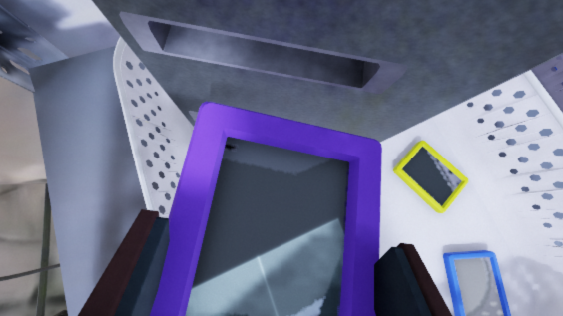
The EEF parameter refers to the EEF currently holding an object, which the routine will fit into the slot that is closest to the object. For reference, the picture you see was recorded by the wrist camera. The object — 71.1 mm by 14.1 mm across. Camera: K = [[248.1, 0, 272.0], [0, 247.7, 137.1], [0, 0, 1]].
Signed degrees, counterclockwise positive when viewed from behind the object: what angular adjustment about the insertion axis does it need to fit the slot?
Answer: +7
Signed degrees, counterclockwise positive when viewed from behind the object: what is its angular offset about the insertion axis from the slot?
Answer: -7
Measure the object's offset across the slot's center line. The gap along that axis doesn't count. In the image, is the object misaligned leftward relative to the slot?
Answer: No
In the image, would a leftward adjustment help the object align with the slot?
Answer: Yes
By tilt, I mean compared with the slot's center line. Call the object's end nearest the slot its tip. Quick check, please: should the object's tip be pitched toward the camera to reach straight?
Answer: Yes
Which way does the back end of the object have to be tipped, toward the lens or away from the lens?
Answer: Away from the lens
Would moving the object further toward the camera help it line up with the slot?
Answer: Yes
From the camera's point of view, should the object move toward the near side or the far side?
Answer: Toward the near side.
